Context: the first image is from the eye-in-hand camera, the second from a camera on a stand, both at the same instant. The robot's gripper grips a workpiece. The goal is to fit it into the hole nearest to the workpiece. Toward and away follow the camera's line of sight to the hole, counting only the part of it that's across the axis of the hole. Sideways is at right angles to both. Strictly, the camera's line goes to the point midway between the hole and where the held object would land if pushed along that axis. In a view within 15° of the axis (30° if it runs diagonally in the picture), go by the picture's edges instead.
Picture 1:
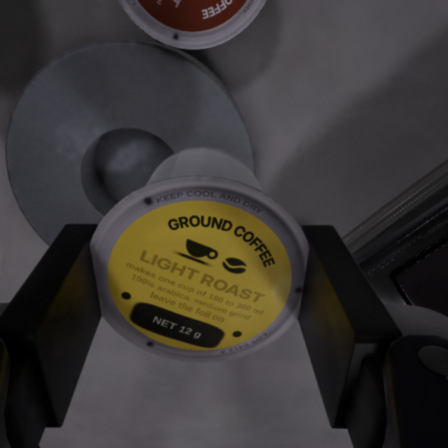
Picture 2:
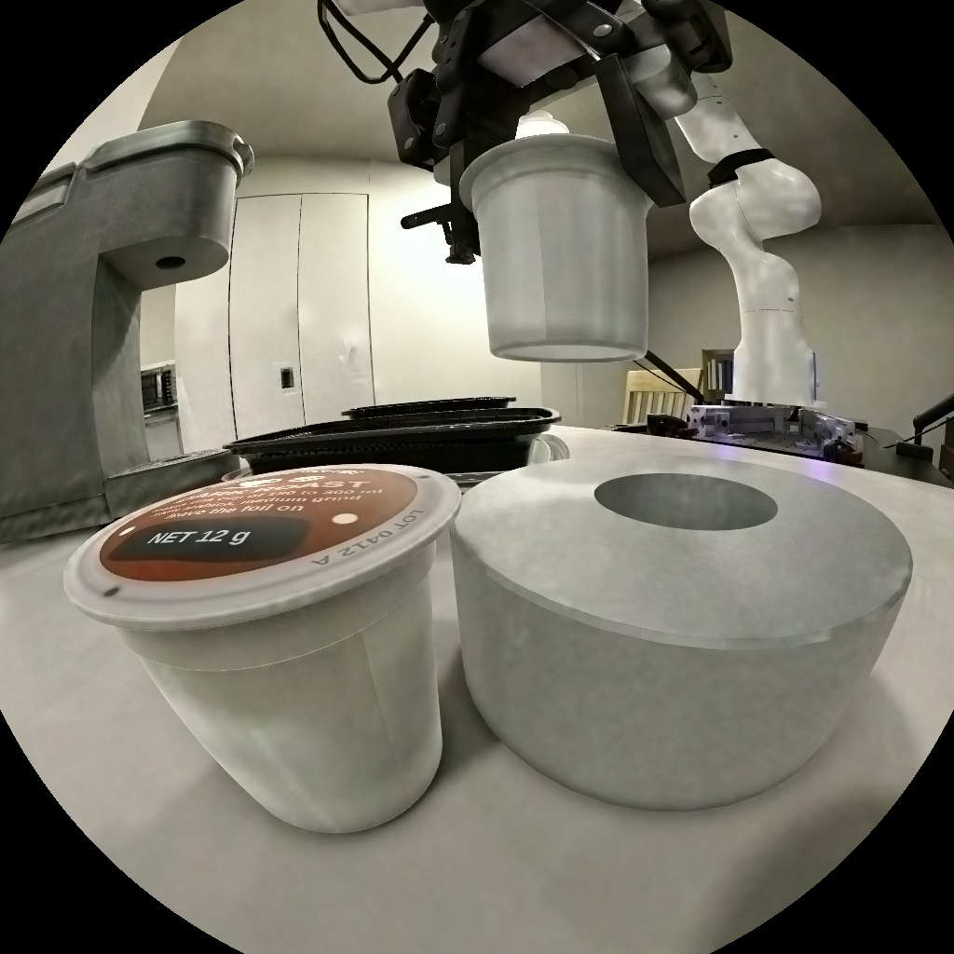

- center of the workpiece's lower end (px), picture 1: (203, 201)
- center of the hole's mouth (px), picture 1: (132, 180)
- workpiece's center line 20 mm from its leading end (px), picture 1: (202, 231)
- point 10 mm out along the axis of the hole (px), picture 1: (127, 188)
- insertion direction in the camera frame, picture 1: [0.00, -0.47, 0.89]
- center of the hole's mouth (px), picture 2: (686, 495)
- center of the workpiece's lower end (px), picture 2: (568, 355)
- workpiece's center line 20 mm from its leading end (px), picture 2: (565, 276)
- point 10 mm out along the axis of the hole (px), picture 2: (689, 447)
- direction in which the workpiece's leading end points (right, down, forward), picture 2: [0.01, 0.98, 0.21]
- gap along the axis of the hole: 30 mm
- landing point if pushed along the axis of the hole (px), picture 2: (572, 479)
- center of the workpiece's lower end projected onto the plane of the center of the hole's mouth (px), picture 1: (203, 174)

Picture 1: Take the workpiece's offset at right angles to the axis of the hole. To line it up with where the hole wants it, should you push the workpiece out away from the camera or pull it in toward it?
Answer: Push out

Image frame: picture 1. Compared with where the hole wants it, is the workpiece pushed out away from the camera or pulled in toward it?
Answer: Pulled in

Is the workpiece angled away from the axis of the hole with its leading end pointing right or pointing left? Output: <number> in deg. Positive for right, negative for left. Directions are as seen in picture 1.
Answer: 0

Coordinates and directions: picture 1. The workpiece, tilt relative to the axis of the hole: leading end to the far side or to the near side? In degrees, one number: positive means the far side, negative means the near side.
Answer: -3
